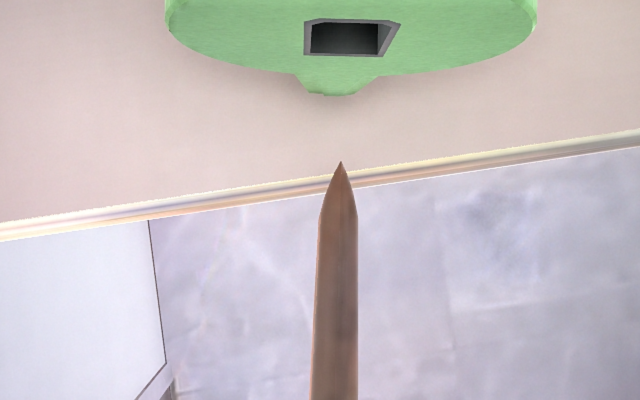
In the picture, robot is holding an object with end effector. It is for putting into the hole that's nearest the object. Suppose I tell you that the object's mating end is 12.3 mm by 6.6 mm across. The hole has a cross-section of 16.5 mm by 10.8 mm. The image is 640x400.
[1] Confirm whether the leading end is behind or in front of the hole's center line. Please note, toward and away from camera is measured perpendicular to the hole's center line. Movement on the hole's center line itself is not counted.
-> behind
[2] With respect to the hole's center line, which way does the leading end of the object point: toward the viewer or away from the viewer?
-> away
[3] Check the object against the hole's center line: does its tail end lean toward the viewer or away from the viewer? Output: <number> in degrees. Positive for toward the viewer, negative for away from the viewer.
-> 6
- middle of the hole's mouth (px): (347, 39)
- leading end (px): (338, 166)
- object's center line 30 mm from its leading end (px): (333, 369)
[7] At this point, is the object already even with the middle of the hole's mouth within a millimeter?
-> no
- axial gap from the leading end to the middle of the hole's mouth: 18 mm
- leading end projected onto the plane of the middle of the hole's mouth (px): (340, 44)
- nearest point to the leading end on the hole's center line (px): (345, 165)
